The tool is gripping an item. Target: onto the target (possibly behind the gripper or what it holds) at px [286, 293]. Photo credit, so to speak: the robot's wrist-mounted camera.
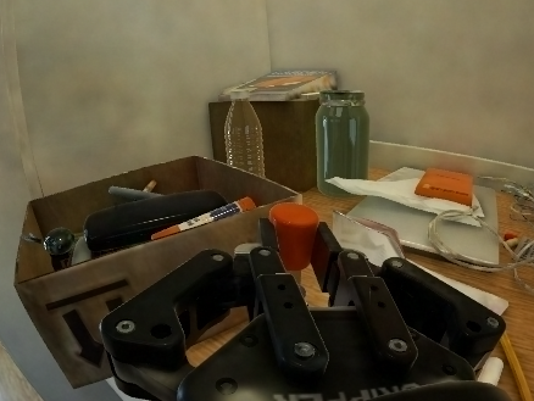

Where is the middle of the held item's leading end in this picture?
(287, 257)

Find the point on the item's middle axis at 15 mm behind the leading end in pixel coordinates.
(291, 234)

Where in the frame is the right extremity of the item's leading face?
(310, 259)

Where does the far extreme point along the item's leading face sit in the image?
(287, 244)

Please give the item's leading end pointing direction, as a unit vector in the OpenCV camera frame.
[-0.09, 0.89, 0.45]

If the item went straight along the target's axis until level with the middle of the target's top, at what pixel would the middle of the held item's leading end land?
(287, 280)

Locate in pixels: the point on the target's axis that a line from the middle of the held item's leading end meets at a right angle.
(286, 269)

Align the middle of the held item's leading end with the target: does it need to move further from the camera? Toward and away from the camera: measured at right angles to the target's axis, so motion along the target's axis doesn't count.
No

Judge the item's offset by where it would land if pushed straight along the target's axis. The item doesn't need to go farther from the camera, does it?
No, it doesn't.

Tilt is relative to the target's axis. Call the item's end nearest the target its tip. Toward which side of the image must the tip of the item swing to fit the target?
Right

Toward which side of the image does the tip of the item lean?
Left
